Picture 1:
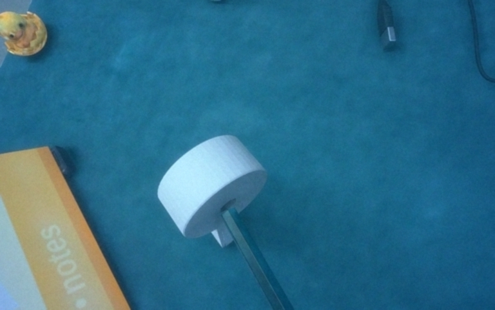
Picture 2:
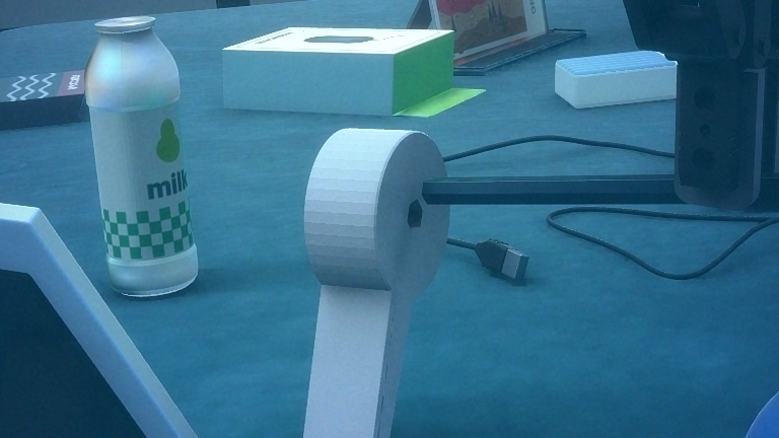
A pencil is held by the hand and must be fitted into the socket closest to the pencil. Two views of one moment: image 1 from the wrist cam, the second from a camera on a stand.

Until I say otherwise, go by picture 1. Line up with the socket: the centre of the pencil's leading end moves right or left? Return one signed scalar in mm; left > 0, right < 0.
-2.3
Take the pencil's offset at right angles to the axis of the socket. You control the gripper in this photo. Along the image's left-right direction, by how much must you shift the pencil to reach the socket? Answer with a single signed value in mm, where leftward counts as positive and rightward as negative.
-2.3 mm
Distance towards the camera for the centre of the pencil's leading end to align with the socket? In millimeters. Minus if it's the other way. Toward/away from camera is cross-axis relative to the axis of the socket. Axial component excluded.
-7.9
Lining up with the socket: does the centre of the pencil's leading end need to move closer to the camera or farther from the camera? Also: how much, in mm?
farther, 7.9 mm
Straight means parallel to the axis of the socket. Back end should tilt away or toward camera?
away
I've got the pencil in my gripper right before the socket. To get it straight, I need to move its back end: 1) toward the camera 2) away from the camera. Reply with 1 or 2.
2
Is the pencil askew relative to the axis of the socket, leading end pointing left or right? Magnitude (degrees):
right, 7°
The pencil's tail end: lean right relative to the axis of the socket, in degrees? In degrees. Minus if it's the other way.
-7
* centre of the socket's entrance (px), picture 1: (228, 205)
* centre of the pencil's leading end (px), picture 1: (228, 212)
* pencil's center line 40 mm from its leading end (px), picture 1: (272, 291)
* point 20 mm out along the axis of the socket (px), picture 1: (252, 236)
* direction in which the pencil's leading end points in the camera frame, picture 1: [-0.50, -0.75, 0.44]
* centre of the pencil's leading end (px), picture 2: (428, 191)
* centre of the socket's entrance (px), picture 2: (415, 216)
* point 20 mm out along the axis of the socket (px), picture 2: (474, 219)
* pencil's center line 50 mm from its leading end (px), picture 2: (575, 189)
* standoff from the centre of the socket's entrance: 5.2 mm
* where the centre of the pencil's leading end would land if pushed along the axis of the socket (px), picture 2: (413, 190)
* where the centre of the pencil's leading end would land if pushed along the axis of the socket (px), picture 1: (221, 204)
